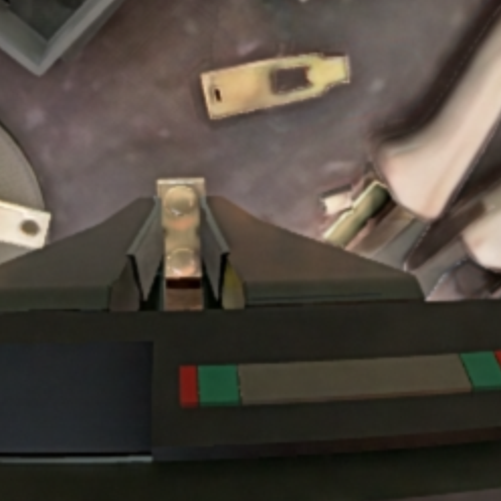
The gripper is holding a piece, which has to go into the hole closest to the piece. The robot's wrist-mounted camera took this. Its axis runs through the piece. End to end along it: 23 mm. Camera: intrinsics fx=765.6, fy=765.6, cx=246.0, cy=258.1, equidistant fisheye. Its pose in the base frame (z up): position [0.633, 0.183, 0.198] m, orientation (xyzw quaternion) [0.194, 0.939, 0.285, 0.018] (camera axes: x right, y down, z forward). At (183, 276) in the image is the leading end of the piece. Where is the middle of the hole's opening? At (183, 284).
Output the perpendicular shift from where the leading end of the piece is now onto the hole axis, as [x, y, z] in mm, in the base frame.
[-0.1, 0.1, -5.3]
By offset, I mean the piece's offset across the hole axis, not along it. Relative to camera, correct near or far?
Far
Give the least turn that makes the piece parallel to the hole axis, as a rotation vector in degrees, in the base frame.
[0, 0, -2]
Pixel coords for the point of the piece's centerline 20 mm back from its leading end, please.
(181, 196)
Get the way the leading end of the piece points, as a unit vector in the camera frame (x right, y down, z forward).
[-0.02, 0.84, 0.55]
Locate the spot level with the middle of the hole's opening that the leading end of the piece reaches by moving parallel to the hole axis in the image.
(183, 298)
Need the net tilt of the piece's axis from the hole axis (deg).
1.7 deg
